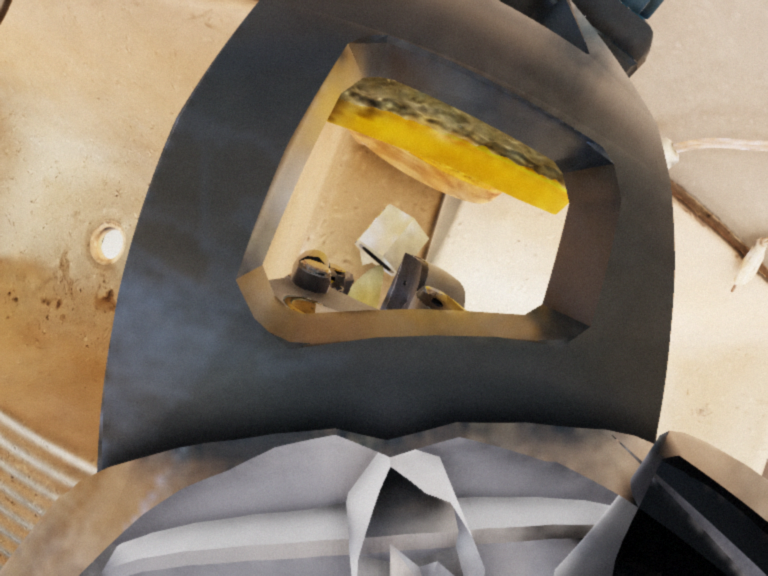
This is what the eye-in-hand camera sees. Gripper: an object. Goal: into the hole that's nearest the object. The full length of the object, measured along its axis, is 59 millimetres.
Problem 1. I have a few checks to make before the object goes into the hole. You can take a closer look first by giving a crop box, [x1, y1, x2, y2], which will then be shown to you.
[330, 220, 430, 320]
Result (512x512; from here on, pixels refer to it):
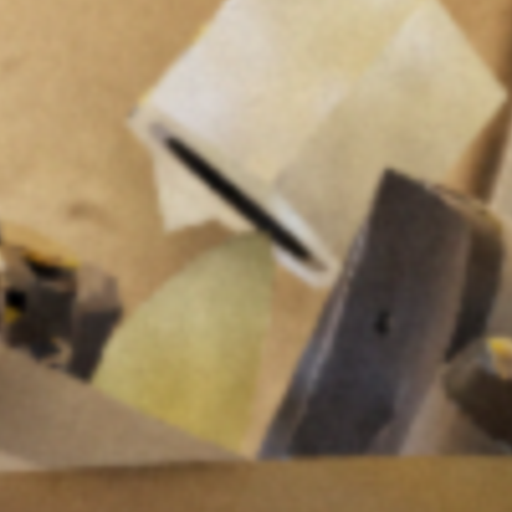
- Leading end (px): (263, 230)
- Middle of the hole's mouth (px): (236, 199)
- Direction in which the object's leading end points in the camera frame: [0.46, -0.83, 0.32]
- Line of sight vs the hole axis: 78°
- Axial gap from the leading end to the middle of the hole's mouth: 0 mm
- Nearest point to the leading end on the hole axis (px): (234, 202)
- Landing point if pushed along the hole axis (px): (265, 227)
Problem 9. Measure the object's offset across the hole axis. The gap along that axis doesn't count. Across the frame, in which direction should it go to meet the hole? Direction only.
left
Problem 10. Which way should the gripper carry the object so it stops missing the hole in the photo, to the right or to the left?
It should carry it to the left.
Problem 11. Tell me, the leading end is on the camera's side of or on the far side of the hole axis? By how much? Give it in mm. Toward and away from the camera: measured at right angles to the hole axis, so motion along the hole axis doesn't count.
Can't tell exactly from this view: somewhere between 6 mm to the camera's side and 5 mm to the far side. A closer look or another angle would help.
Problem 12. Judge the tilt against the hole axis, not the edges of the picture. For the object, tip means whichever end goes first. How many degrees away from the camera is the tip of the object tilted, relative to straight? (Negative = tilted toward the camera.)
10°
